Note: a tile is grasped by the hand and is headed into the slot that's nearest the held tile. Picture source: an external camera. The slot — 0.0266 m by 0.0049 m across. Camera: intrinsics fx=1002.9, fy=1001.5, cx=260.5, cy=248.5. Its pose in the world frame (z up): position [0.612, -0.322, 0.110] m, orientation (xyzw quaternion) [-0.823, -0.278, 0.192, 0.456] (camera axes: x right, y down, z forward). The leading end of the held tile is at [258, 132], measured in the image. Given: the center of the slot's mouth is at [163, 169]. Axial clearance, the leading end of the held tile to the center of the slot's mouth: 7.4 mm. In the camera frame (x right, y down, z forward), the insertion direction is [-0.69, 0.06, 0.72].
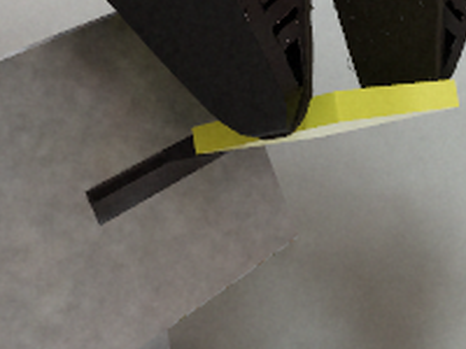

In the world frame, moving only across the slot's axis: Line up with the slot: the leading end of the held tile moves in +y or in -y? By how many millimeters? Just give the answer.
-y, 12 mm
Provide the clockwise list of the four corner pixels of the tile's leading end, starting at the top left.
[189, 128], [314, 113], [318, 137], [194, 154]
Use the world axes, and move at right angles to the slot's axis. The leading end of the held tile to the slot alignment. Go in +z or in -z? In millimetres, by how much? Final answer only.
0 mm
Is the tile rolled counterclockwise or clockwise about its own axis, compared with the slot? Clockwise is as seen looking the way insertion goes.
clockwise
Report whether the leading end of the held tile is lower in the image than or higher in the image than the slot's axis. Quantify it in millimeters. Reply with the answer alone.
higher, 2 mm
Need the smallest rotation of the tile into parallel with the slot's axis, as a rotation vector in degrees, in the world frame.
[1, 1, -1]
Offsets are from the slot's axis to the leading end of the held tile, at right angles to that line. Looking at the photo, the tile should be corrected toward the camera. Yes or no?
Yes
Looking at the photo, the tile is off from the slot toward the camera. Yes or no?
No
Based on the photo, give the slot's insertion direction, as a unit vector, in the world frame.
[-0.93, 0.00, -0.37]
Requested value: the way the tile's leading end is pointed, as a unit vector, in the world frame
[-0.92, -0.03, -0.39]
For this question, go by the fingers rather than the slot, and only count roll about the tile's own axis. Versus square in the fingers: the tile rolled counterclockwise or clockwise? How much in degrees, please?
clockwise, 1.5°
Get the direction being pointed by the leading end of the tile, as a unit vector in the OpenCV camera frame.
[-0.70, 0.08, 0.71]
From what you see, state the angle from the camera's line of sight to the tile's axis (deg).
46.0°
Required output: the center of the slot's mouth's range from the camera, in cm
13.9 cm
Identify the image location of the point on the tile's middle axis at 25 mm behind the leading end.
[400, 99]
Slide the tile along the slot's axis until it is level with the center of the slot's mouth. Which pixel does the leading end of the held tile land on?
[223, 140]
